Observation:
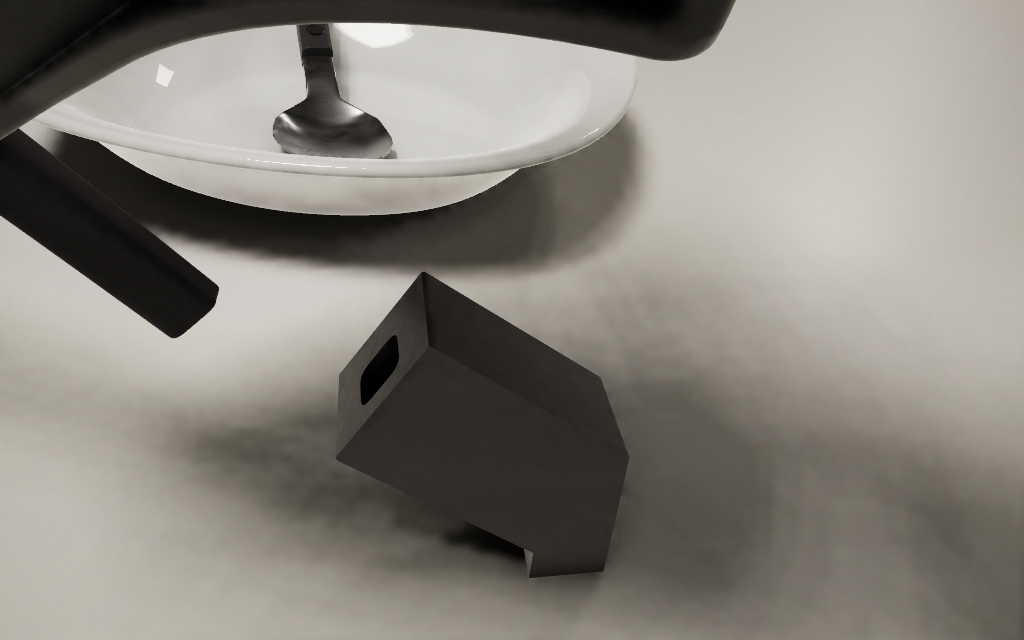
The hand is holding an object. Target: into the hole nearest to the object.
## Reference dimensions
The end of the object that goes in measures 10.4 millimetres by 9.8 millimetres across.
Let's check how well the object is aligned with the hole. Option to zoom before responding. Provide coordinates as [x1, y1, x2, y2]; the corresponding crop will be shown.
[0, 130, 500, 630]
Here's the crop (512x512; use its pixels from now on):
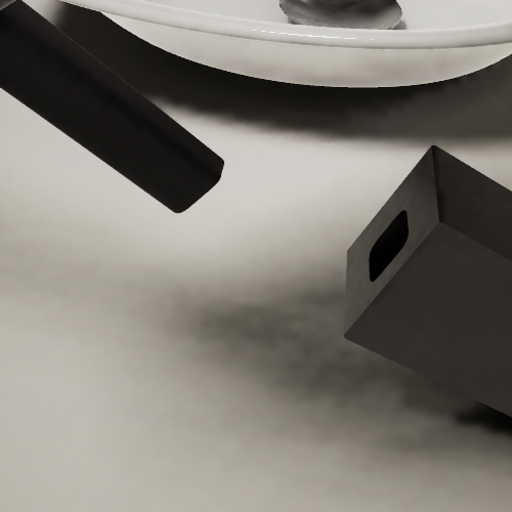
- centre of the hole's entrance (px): [388, 245]
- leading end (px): [204, 190]
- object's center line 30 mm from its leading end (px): [33, 59]
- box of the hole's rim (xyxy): [369, 210, 408, 281]
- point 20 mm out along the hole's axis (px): [285, 190]
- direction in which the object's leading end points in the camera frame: [0.66, 0.62, 0.43]
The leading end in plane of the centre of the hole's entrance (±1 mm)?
no
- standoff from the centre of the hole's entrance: 31.2 mm
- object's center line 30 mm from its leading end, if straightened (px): [10, 91]
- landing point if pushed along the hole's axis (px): [373, 277]
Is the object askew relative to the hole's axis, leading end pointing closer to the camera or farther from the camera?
farther
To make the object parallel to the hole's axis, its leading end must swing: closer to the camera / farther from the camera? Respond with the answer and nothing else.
closer
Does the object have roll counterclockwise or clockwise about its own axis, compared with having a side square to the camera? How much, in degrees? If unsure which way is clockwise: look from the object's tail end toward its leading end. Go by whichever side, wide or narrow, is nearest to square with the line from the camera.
clockwise, 26°
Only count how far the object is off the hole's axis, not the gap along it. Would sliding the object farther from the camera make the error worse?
No
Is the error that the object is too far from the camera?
No
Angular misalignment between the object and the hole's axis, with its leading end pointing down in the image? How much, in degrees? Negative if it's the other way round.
11
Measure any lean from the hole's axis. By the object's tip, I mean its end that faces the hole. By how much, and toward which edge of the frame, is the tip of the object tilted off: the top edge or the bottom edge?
11° toward the bottom edge
